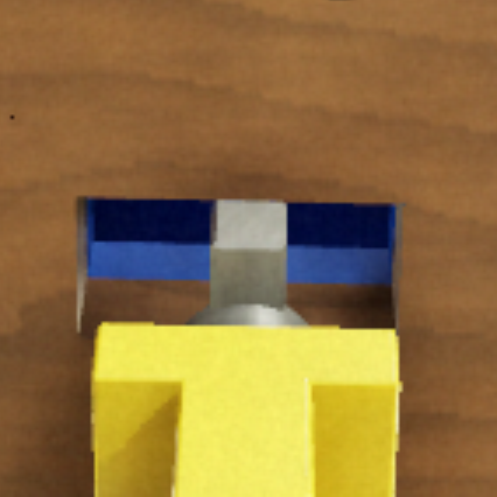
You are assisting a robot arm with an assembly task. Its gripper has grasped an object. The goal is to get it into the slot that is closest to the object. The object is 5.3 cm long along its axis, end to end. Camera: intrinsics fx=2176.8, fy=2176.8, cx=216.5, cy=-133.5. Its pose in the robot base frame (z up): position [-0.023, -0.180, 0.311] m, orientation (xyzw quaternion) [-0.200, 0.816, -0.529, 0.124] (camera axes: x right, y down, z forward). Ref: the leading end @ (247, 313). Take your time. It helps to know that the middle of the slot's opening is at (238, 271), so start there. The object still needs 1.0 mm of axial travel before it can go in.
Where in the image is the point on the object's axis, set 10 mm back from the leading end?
(245, 442)
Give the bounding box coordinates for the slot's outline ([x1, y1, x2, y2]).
[76, 198, 402, 341]
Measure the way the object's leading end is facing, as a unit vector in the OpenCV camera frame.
[0.02, -0.48, 0.88]
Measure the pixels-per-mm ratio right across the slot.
18.0
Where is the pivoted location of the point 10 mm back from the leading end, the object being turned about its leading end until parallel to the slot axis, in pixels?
(245, 426)
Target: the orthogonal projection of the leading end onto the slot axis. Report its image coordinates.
(238, 281)
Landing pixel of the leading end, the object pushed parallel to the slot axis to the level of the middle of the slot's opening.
(248, 303)
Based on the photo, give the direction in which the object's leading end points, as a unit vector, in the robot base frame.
[0.43, -0.90, 0.08]
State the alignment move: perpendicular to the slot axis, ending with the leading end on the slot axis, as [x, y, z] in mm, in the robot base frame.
[0.5, 0.2, 2.1]
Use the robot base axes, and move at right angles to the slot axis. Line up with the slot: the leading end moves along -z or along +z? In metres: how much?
0.0021 m +z
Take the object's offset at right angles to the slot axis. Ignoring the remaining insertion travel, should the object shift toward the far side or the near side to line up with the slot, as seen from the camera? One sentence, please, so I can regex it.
It should shift toward the near side.
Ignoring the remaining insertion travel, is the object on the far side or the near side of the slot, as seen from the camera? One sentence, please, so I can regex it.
It is on the far side.
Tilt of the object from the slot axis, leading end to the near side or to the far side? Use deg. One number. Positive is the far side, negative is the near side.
-6
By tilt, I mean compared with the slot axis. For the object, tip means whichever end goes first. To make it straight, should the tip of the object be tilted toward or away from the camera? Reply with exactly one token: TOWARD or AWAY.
AWAY
